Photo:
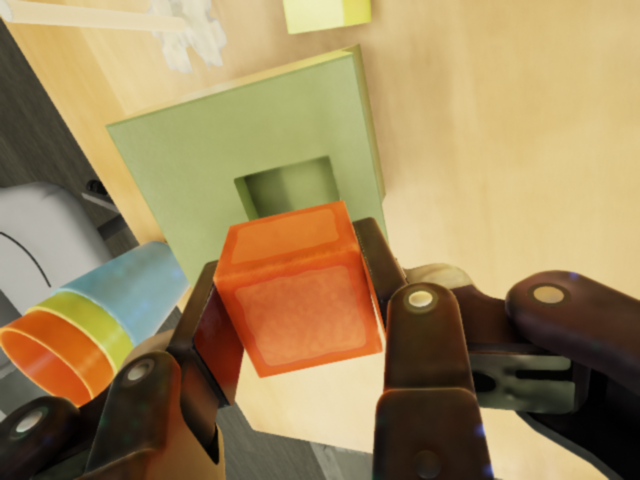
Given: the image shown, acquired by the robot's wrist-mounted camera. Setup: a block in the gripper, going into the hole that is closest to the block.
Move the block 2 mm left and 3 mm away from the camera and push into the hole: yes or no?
No. That move goes the wrong way. Shift the block 2 mm left and 3 mm toward the camera. Then push it straight in.

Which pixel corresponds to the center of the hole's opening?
[294, 210]

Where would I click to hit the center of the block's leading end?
[301, 261]

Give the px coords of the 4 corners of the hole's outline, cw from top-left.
[232, 178], [329, 152], [350, 239], [265, 261]

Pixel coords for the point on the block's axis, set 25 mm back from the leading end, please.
[303, 310]

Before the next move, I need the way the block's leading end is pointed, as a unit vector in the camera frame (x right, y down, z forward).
[-0.07, -0.48, 0.87]

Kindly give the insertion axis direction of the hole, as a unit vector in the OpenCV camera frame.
[-0.06, -0.48, 0.87]

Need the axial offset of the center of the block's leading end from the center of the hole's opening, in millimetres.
34 mm

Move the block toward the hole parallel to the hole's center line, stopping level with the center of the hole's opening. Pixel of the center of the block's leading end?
[300, 217]

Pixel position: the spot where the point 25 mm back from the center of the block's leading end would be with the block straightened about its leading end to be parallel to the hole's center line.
[302, 309]
